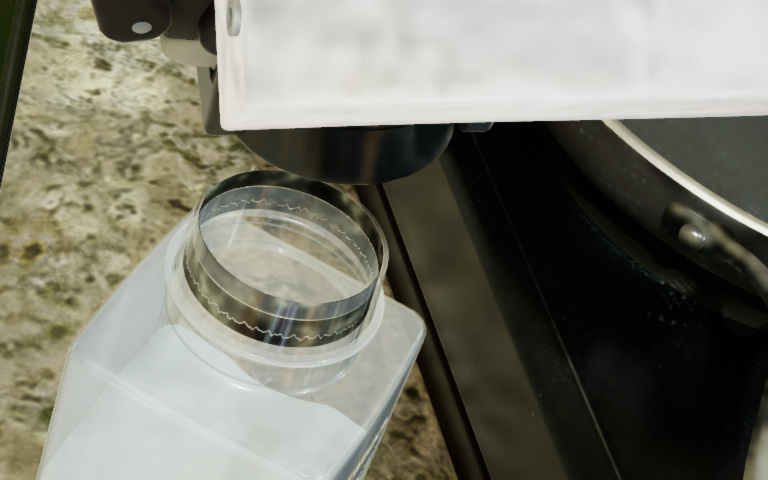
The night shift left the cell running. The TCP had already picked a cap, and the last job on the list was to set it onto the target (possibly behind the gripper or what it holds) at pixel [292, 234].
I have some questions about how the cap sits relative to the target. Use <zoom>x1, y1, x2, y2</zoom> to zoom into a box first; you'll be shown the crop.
<zoom>150, 20, 550, 420</zoom>
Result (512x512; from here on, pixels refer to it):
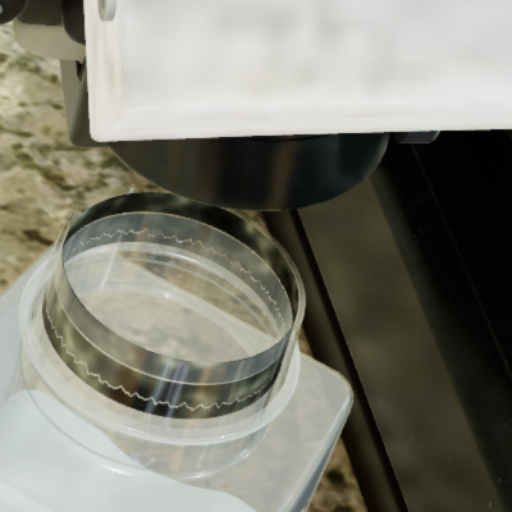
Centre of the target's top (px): [182, 274]
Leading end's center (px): [239, 113]
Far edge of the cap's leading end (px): [268, 28]
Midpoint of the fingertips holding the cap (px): [242, 107]
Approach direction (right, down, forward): [-0.28, 0.71, 0.64]
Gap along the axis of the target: 34.6 mm
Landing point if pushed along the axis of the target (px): [191, 251]
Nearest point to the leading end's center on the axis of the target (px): [230, 136]
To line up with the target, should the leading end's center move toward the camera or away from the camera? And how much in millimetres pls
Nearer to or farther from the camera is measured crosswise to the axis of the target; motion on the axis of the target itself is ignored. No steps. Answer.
7.3 mm toward
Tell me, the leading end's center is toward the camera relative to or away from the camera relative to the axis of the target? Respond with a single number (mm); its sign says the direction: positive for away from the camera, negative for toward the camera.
7.3
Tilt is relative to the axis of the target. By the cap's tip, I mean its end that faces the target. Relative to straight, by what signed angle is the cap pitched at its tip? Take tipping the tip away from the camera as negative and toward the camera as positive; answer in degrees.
-1.7°
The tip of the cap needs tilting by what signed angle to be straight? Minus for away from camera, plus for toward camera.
+1.7°
